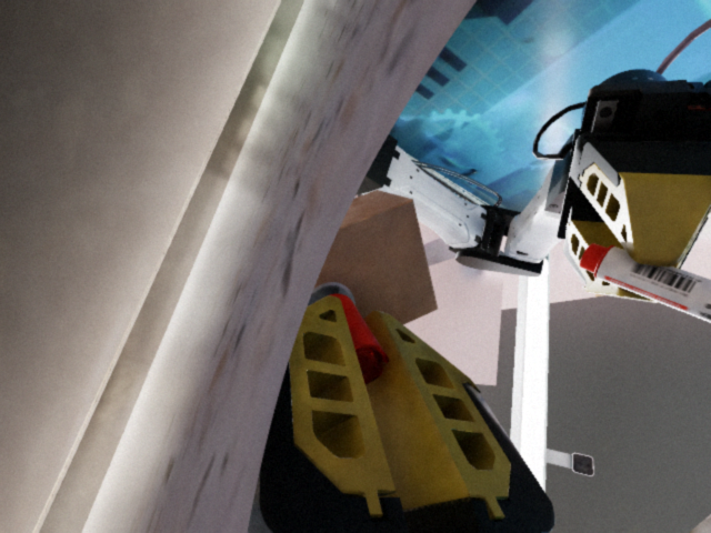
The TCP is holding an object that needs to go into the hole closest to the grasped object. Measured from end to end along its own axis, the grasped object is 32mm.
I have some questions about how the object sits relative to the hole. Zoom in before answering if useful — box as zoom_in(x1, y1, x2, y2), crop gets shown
zoom_in(250, 240, 390, 380)
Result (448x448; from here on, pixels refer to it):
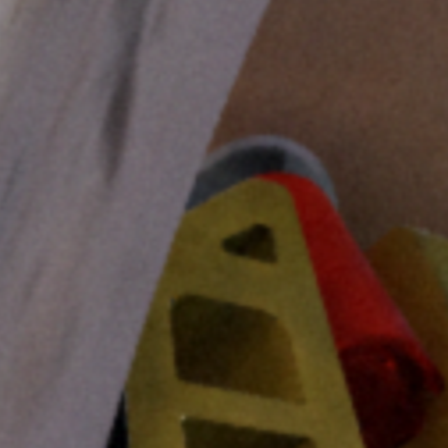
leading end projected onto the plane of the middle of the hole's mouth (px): (249, 198)

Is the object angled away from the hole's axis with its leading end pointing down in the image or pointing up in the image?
up
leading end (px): (270, 231)
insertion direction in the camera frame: [-0.31, -0.29, 0.91]
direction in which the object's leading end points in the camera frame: [-0.30, -0.38, 0.88]
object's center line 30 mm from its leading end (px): (350, 391)
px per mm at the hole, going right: 7.9
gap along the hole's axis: 10.1 mm
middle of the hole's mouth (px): (255, 213)

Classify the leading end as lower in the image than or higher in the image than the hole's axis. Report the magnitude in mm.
higher, 2.1 mm
